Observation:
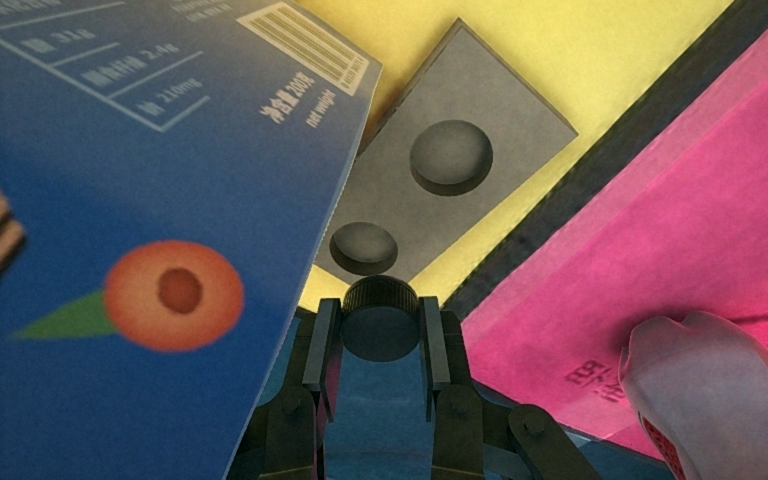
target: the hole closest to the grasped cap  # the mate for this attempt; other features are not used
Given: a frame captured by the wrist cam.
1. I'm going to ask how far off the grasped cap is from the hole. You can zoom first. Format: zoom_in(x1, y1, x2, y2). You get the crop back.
zoom_in(280, 190, 500, 410)
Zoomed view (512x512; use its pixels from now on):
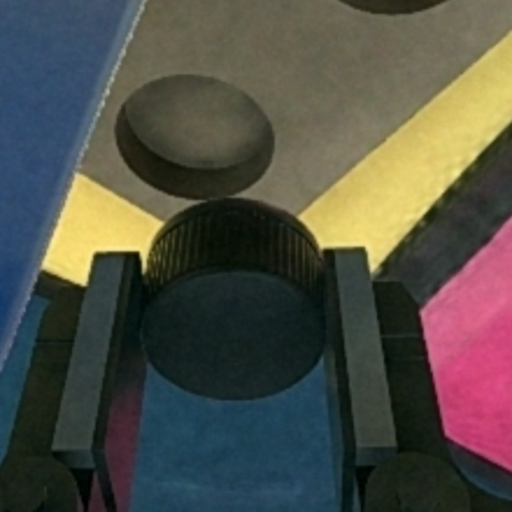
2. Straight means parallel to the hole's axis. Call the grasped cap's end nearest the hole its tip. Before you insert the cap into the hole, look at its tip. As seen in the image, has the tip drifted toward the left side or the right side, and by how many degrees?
The left side, 3 degrees
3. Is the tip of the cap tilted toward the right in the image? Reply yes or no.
no
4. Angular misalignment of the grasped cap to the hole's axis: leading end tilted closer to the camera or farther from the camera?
farther
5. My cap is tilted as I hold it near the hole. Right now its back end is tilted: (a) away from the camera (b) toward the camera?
b
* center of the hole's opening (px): (194, 140)
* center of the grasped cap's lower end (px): (235, 266)
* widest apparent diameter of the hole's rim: 161 px
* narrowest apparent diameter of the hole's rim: 124 px
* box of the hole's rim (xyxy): [114, 74, 274, 200]
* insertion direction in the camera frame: [0.09, -0.60, 0.79]
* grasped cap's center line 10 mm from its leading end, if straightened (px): (229, 311)
